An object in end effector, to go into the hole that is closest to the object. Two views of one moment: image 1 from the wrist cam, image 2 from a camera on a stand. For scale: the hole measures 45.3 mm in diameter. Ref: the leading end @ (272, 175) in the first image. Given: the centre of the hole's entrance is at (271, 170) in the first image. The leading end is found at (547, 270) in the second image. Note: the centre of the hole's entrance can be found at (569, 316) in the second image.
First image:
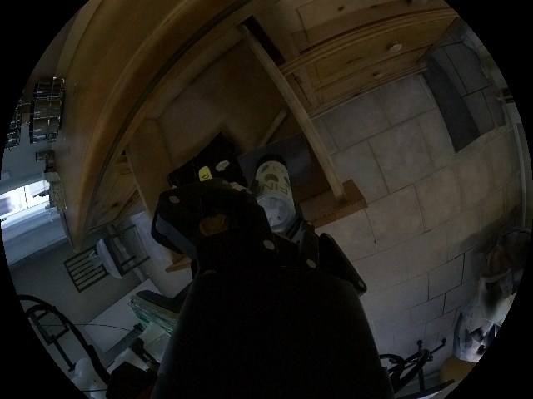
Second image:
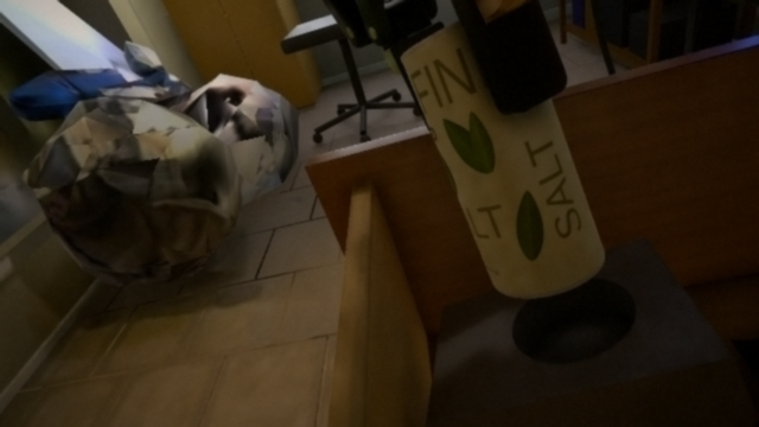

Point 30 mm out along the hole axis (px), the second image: (535, 254)
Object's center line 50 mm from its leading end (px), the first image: (272, 192)
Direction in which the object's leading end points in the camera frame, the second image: [0.41, 0.89, 0.19]
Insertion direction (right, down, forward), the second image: [0.52, 0.81, 0.26]
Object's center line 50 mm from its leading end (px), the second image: (500, 146)

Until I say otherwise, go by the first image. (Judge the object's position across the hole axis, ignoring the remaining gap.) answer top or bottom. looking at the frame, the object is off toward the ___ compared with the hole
bottom

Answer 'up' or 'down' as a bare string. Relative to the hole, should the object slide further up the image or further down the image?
up
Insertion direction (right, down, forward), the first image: [-0.01, -0.35, 0.94]
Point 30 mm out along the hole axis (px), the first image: (272, 174)

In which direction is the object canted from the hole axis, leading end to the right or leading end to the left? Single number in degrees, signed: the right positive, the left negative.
3

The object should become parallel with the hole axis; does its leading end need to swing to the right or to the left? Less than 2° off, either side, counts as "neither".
Left

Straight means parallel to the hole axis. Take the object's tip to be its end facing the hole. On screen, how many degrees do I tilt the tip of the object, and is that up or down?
8°, down

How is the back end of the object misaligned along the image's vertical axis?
Tilted down
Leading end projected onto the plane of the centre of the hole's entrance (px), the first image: (271, 172)
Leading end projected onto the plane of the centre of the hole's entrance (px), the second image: (569, 311)

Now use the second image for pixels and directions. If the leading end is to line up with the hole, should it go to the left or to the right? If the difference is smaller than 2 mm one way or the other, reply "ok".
ok
